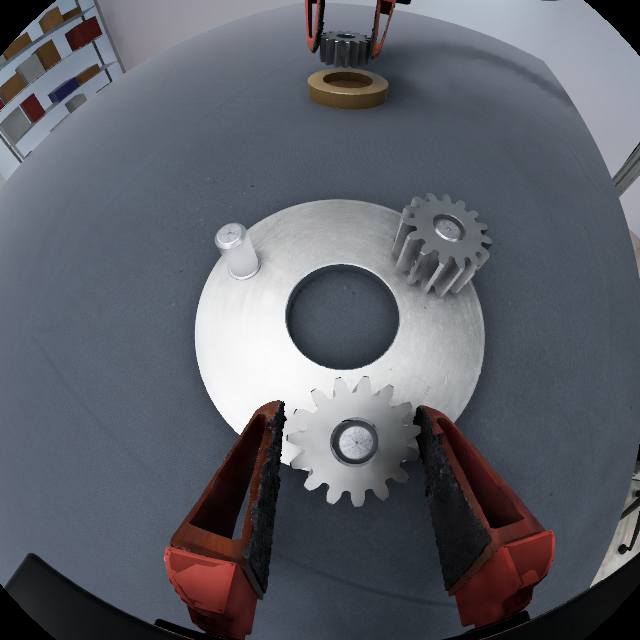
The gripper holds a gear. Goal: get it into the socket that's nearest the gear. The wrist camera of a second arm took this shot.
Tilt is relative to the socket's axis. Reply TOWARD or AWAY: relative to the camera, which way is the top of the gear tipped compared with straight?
TOWARD
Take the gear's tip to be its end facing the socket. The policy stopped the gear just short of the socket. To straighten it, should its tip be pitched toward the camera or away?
Its tip should be pitched toward the camera.
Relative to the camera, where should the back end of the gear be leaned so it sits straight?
Away from the camera
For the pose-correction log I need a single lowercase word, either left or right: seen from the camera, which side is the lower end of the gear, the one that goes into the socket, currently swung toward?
left
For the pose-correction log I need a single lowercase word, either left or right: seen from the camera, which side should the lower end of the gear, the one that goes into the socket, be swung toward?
right
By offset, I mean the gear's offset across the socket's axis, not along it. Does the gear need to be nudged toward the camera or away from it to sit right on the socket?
Away from it
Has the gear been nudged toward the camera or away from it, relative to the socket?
Toward it
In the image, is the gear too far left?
Yes
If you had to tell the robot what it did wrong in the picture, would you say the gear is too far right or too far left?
I'd say it's too far left.
